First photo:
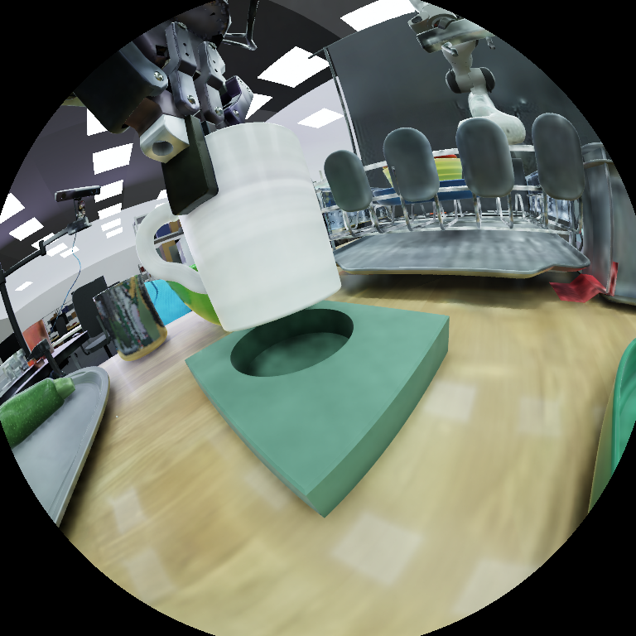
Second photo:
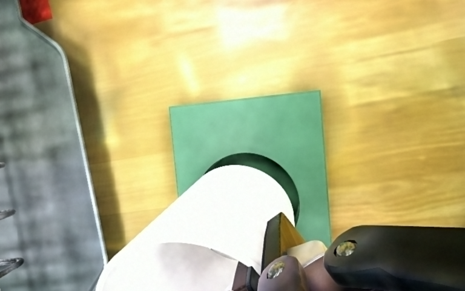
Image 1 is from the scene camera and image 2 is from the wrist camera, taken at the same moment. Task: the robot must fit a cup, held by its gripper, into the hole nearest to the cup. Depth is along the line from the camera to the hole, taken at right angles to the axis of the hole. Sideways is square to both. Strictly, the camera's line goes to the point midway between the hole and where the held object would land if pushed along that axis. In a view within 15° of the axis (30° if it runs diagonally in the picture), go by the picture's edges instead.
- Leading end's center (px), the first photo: (282, 306)
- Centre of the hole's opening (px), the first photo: (289, 335)
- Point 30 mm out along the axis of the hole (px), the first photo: (273, 282)
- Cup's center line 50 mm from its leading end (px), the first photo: (250, 216)
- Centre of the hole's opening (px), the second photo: (246, 204)
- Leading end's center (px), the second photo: (239, 215)
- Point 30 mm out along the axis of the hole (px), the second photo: (238, 219)
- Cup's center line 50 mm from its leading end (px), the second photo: (217, 269)
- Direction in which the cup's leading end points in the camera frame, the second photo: [0.21, -0.25, 0.95]
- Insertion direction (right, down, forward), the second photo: [0.18, -0.07, 0.98]
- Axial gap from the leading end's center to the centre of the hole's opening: 15.7 mm
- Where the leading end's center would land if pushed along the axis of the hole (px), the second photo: (242, 208)
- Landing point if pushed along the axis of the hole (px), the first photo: (290, 333)

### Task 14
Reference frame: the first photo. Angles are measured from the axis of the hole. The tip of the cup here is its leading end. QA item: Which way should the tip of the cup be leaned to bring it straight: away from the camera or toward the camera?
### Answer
The tip should be leaned 10.6° away from the camera.

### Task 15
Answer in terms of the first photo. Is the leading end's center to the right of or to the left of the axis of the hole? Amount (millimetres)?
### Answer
Right, 0.9 mm

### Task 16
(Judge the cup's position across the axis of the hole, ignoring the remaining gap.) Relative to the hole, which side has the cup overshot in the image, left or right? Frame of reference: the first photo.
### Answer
Right

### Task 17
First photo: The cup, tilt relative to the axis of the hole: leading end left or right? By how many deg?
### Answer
Right, 3.0°

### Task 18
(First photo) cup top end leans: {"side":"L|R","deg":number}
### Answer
{"side":"L","deg":3.0}

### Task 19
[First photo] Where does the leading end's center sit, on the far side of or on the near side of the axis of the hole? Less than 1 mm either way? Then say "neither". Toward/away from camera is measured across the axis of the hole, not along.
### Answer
Far side
